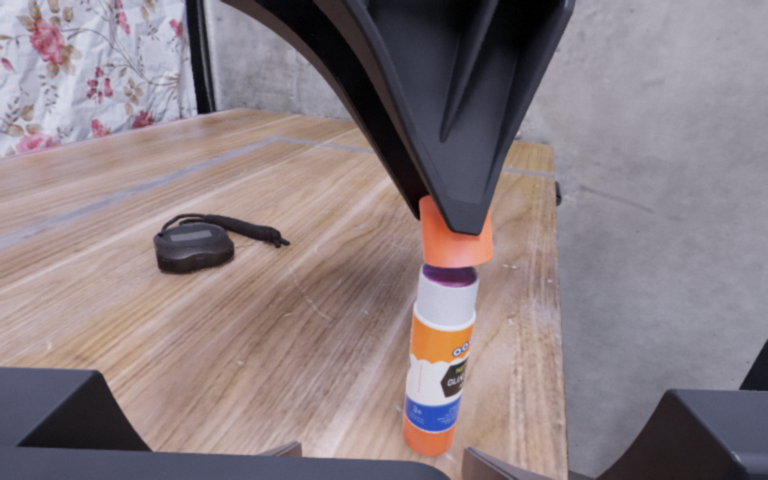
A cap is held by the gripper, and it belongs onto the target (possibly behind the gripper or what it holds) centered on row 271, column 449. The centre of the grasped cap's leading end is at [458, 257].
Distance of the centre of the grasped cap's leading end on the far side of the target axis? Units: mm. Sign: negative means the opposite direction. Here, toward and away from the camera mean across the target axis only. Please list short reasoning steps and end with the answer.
Leading end at [458, 257], target at [449, 271]
Gap along the axis ≈ 9.0 mm
Pushed straight on, it lands at [455, 276]
Its miss has a component of 3.9 px toward the camera
Scale that way ≈ 1.23 px/mm
Offset = 3.9 / 1.23 = 3.2 mm
=> -3.2
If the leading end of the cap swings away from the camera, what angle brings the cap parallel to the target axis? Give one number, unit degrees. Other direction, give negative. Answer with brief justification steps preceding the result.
If it were straight, the cap would be seen about 62° from end-on
It's seen about 73° from end-on
Its upper end leans 73 - 62 = 11° away from the camera, so its leading end points toward the camera
=> 11
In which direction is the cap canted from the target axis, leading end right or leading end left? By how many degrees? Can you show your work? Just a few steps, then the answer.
Leading end at [458, 257]
10 mm back along its center line: [456, 232]
If it were straight, that would be at [461, 234]
The difference has a component of 5.4 px left
At about 2.62 px/mm, that's 5.4 / 2.62 = 2.1 mm
Its upper end leans asin(2.1 / 10) = 12° that way, so its leading end points right
=> right, 12°
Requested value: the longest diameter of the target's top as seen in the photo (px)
61 px
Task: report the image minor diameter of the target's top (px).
30 px
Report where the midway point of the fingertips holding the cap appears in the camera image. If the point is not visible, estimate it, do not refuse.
[446, 227]
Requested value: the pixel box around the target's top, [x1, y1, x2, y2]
[419, 257, 480, 288]
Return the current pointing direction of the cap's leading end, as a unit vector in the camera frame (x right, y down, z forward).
[0.11, 0.97, 0.23]
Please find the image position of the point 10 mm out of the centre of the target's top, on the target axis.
[452, 250]
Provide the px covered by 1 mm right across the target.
2.5
